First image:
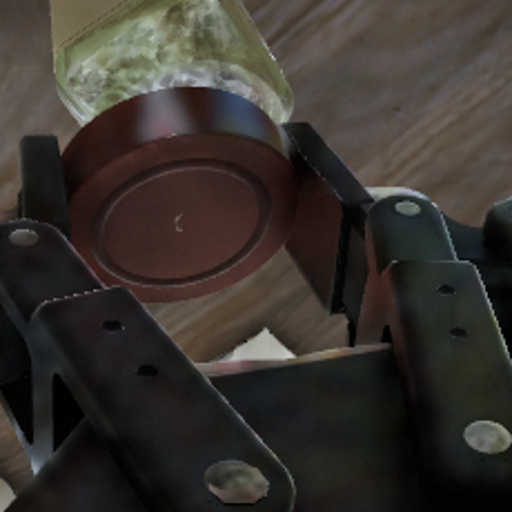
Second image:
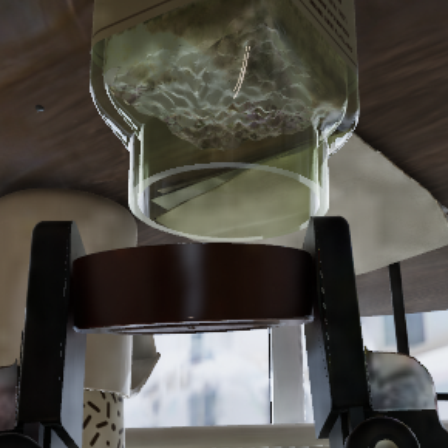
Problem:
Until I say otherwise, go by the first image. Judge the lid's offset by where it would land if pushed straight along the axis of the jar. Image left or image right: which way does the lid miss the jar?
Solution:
Image left

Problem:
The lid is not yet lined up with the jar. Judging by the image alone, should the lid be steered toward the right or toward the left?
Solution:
Toward the right

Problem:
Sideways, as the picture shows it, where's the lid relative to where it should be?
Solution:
Too far left

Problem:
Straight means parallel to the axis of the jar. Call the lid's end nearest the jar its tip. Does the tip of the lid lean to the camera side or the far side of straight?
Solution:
It leans to the camera side, by 11°.

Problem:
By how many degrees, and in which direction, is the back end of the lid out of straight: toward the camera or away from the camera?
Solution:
11°, away from the camera

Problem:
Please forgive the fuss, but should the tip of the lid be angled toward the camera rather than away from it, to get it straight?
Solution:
No
